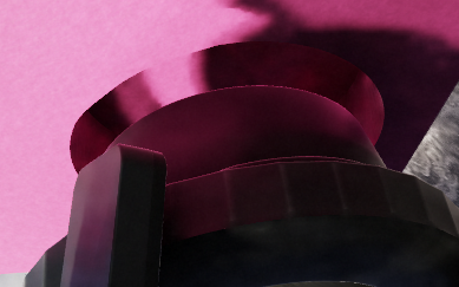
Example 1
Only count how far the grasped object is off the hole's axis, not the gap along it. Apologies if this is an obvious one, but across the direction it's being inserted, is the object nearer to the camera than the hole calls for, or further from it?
further
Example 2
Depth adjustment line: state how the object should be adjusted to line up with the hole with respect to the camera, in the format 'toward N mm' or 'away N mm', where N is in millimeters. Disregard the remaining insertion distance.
toward 3 mm
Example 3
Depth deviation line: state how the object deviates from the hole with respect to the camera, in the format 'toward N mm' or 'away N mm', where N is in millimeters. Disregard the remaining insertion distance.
away 3 mm
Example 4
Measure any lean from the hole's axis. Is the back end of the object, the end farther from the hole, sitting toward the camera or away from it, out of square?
Toward the camera
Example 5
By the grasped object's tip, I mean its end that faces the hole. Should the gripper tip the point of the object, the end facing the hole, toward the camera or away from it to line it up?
Toward the camera
